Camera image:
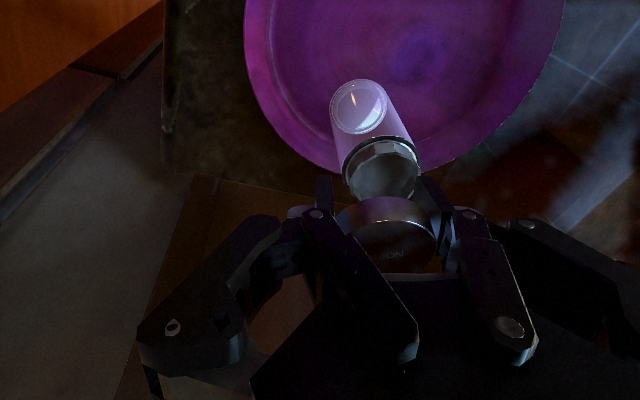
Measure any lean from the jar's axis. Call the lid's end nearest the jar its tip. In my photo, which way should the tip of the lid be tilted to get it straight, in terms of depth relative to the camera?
Away from the camera

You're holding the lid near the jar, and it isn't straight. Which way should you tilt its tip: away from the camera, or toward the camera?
away

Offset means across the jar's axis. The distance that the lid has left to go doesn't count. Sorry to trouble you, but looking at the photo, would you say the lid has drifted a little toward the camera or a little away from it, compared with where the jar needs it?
toward

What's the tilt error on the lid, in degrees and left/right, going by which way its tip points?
4° right

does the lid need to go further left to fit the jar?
no

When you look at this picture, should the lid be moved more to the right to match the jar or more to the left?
right

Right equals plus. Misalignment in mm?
-9.8 mm
